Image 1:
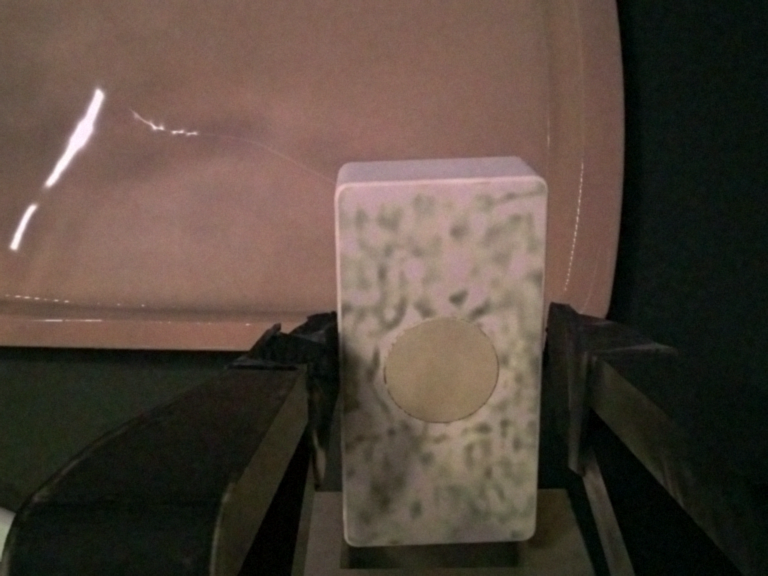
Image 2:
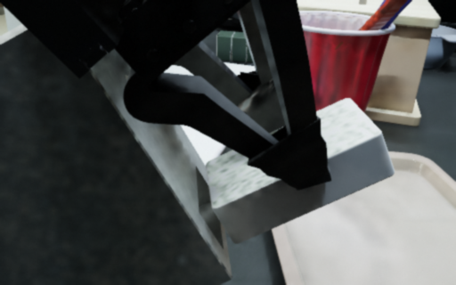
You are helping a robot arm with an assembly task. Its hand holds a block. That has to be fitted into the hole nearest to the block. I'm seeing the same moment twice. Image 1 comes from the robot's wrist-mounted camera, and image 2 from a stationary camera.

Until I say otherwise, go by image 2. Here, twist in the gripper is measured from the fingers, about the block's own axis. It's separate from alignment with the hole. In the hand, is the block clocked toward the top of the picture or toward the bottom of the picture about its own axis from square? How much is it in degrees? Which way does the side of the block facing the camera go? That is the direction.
down, 2°
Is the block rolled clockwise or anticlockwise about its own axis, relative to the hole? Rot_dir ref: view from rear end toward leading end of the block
anticlockwise
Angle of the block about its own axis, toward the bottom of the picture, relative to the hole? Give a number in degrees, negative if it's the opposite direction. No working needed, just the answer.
2
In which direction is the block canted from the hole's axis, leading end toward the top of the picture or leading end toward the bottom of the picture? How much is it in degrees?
up, 1°
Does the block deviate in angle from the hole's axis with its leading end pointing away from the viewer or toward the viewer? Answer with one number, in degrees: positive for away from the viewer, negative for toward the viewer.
-1
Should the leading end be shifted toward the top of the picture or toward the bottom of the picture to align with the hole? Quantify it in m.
up, 0.001 m
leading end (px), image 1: [435, 514]
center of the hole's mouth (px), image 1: [433, 533]
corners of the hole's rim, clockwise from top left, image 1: [345, 504], [518, 502], [533, 566], [339, 569]
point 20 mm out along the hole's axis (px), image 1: [433, 447]
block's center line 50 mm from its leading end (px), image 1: [433, 279]
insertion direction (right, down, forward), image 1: [0.02, 0.94, 0.33]
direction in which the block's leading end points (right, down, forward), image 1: [0.03, 0.95, 0.31]
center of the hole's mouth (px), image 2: [208, 205]
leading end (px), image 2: [218, 201]
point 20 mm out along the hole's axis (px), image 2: [250, 185]
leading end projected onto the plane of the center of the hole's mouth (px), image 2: [209, 206]
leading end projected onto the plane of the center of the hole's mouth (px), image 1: [435, 532]
